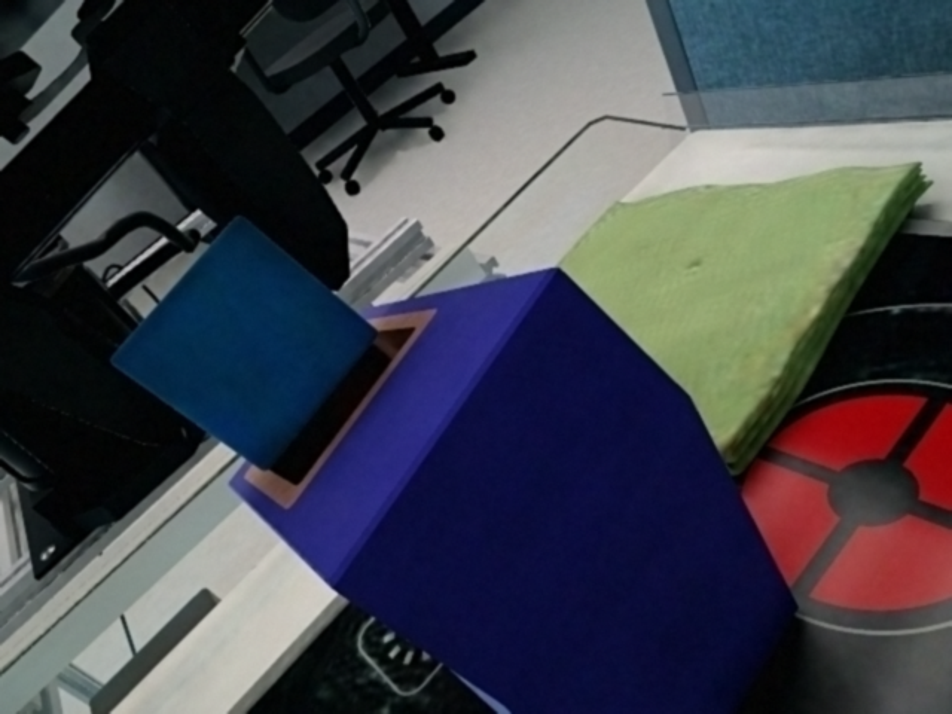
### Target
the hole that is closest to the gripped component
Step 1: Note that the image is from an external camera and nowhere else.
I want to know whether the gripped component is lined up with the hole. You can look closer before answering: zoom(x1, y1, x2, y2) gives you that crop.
zoom(130, 220, 490, 580)
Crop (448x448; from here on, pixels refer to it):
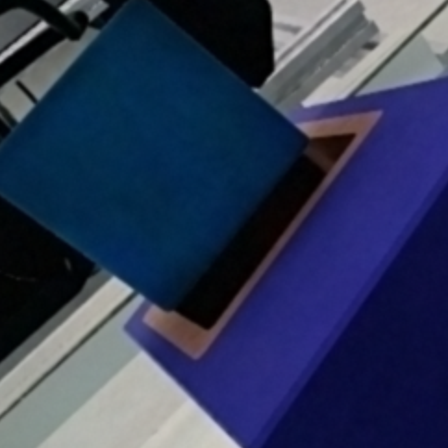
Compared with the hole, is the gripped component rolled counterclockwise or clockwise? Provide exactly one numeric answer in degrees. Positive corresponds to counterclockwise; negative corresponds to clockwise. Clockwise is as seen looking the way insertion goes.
-8
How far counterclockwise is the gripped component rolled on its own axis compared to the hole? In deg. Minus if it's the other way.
-8
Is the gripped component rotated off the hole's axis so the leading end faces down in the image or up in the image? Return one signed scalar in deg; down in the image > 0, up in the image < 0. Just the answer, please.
0
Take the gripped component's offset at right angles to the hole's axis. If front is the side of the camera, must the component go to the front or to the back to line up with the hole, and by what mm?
To the back, 2.0 mm.
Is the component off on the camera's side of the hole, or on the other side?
the camera's side
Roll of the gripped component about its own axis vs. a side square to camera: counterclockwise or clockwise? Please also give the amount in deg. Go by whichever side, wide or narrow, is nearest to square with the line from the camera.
Clockwise, 1°
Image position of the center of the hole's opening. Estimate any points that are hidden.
(252, 223)
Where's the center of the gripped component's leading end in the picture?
(226, 211)
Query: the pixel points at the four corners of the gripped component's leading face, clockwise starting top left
(271, 125), (315, 139), (168, 318), (151, 270)
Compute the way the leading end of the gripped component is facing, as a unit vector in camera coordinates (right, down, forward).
[0.71, 0.62, 0.34]
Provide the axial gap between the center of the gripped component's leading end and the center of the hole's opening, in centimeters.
0.48 cm
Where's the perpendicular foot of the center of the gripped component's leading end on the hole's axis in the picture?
(228, 204)
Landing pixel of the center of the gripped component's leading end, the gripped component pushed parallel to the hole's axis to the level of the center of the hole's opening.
(251, 230)
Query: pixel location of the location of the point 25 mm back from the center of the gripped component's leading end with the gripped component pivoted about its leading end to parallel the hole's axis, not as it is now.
(84, 100)
